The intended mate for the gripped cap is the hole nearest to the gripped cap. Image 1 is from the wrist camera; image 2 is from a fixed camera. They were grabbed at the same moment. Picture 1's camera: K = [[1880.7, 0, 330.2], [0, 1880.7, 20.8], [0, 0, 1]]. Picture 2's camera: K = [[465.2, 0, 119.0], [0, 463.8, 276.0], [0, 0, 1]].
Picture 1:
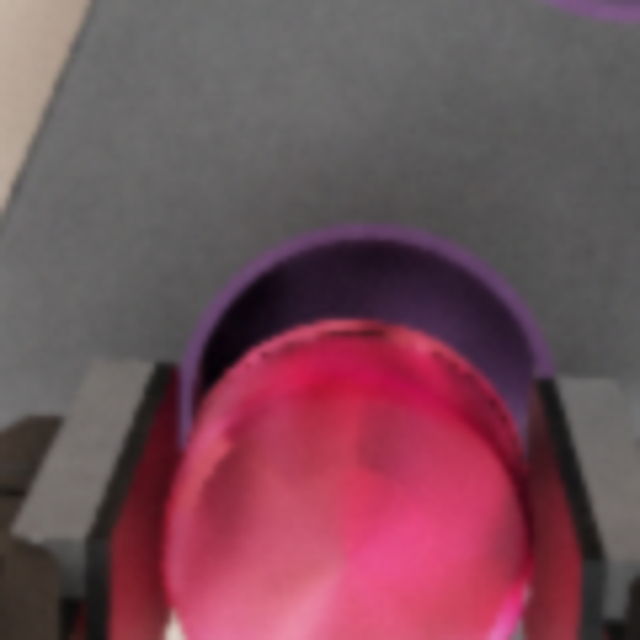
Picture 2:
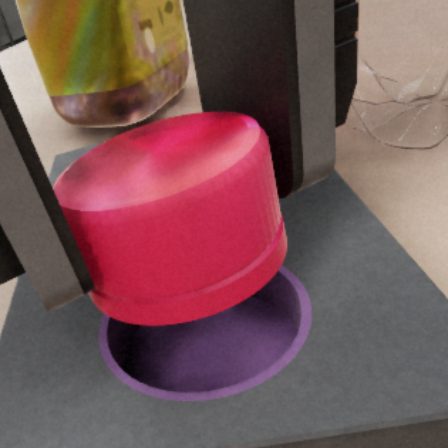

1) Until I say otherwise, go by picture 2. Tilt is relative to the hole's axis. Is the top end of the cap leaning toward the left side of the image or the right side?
Left side
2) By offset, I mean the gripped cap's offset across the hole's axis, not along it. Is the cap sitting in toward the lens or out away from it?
in
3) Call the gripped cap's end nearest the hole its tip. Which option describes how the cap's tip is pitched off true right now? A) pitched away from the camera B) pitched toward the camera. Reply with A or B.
B
